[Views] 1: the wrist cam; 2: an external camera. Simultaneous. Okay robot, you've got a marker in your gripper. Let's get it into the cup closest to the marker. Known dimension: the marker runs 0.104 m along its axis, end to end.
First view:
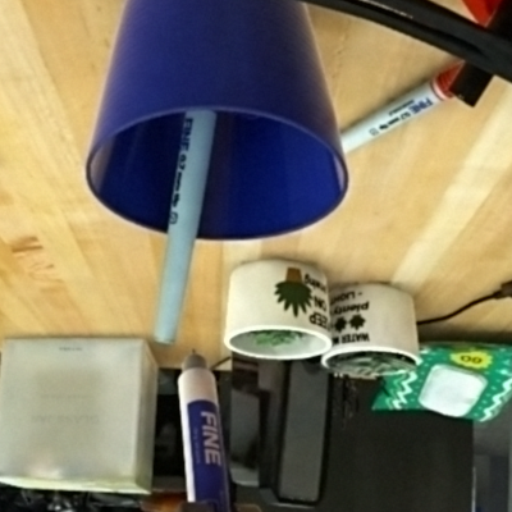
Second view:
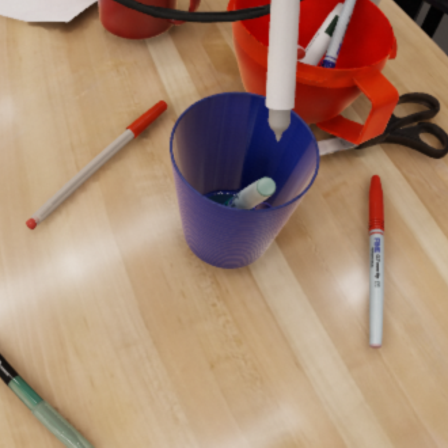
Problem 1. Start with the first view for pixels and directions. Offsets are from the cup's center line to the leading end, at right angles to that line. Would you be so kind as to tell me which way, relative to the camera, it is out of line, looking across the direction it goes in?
Away from the camera
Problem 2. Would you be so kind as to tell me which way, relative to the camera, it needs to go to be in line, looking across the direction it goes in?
Toward the camera
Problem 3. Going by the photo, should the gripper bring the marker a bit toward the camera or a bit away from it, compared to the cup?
A bit toward the camera, 32 mm.
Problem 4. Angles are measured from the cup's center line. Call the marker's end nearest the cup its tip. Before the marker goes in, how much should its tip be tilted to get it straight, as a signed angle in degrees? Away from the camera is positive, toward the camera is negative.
-31.6°
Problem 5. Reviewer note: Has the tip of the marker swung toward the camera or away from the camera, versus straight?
The tip has swung 31.6° away from the camera.
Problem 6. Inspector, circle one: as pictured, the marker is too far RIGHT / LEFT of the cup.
Left
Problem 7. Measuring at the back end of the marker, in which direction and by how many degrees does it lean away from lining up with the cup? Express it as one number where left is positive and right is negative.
-6.2°
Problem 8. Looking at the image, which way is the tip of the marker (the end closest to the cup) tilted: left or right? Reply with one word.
left
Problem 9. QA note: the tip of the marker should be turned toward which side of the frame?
Right
